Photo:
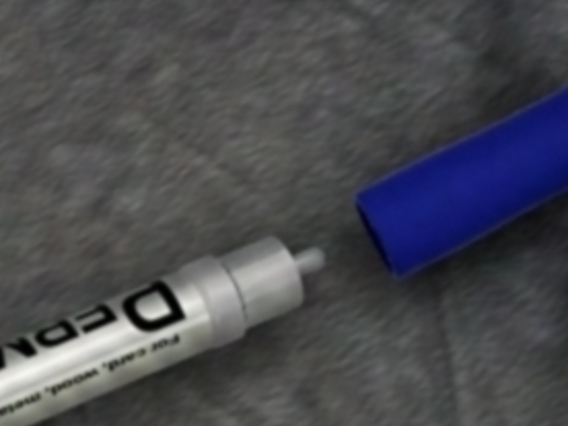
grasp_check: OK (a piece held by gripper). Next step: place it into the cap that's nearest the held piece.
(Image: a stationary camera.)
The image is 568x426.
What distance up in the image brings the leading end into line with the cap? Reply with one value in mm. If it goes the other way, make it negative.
-1.3
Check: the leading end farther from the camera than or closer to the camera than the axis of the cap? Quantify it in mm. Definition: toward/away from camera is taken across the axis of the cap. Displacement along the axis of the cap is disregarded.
Hard to tell from this view: somewhere between 15.0 mm closer and 2.0 mm farther. A closer look or another angle would help.
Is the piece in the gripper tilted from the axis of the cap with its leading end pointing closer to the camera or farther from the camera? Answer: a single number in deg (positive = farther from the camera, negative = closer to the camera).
16.1
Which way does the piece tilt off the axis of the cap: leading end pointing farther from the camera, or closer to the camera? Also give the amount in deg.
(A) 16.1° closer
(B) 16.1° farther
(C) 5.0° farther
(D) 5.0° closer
B
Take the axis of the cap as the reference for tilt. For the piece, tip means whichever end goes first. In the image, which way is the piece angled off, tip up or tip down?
Tip down
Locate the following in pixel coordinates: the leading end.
(324, 254)
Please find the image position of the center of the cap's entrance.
(374, 237)
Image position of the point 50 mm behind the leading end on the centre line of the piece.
(63, 365)
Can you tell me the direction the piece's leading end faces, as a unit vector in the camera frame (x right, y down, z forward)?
[0.88, -0.36, 0.30]
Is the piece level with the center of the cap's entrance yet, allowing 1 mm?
no
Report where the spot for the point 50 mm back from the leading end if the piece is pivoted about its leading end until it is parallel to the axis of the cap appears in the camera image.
(61, 389)
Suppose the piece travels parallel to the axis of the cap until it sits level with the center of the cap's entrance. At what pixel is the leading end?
(371, 229)
